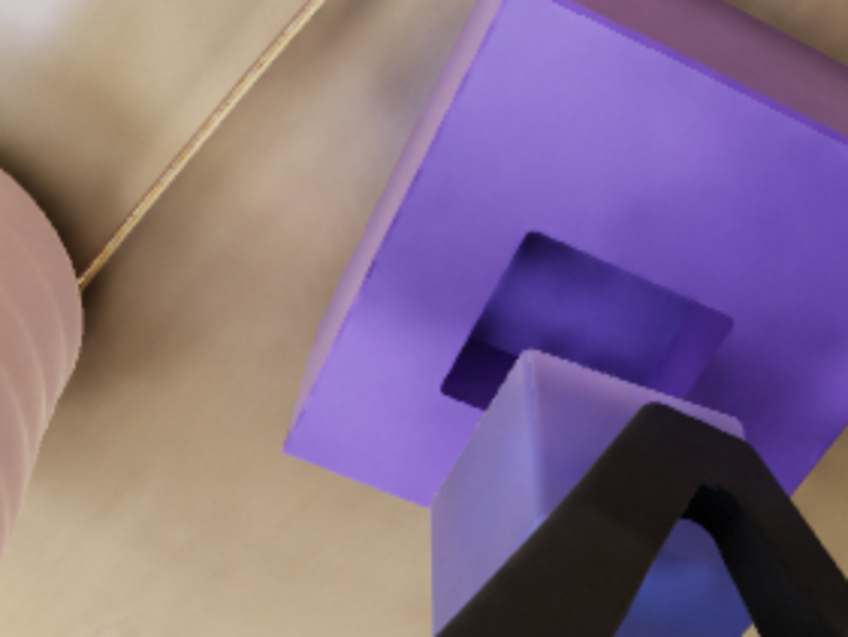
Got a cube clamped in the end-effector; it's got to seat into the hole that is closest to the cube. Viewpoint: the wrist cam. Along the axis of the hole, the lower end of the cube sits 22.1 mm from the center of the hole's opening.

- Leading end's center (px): x=583, y=460
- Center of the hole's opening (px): x=584, y=357
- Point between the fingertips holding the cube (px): x=631, y=514
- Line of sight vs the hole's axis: 35 degrees
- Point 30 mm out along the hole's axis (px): x=586, y=503
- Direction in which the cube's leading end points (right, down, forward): [-0.07, -0.61, 0.79]
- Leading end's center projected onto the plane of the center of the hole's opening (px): x=582, y=357

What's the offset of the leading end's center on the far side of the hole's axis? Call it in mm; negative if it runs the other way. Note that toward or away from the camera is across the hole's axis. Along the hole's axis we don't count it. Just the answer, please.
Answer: 0.0

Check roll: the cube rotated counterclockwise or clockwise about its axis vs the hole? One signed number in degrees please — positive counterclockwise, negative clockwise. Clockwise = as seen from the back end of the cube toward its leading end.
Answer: 0

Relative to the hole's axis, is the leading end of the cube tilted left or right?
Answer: Left

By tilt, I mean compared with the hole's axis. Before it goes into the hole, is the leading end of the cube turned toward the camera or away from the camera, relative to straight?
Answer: toward

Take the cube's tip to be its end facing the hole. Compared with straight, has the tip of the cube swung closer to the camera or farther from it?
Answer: closer

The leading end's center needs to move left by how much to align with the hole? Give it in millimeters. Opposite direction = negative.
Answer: -0.4
